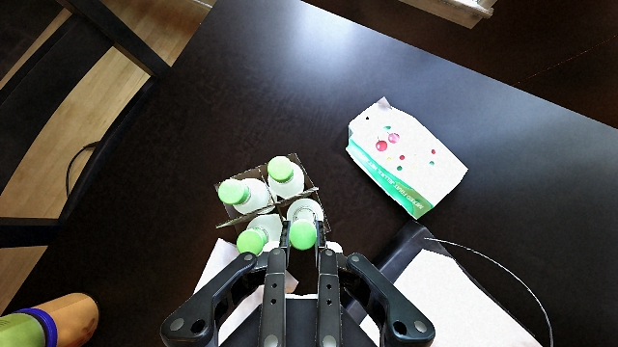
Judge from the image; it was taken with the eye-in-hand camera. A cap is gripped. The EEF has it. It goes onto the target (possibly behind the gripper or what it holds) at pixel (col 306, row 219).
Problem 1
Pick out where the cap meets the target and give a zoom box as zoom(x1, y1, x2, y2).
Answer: zoom(250, 180, 350, 280)
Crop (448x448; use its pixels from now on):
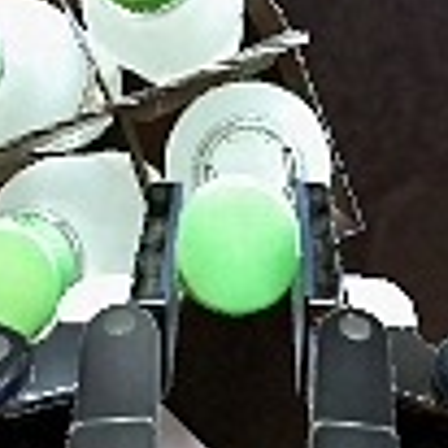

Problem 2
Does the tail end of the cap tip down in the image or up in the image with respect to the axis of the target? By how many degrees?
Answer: up, 1°

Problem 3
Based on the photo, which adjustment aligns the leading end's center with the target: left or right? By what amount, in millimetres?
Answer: right, 3 mm

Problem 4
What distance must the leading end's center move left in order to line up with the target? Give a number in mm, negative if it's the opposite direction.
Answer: -3

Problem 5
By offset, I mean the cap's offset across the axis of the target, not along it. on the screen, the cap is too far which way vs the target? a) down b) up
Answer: a

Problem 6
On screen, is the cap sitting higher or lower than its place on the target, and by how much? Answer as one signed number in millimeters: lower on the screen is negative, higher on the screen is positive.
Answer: -12 mm
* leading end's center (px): (237, 236)
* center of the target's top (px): (251, 176)
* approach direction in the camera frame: [-0.03, 0.18, 0.98]
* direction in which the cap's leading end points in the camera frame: [-0.03, 0.20, 0.98]

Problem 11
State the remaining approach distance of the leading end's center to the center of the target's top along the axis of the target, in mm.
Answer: Hard to tell from nearly end-on: probably 0 to 14 mm. A side view would settle it.
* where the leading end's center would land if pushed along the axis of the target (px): (237, 234)
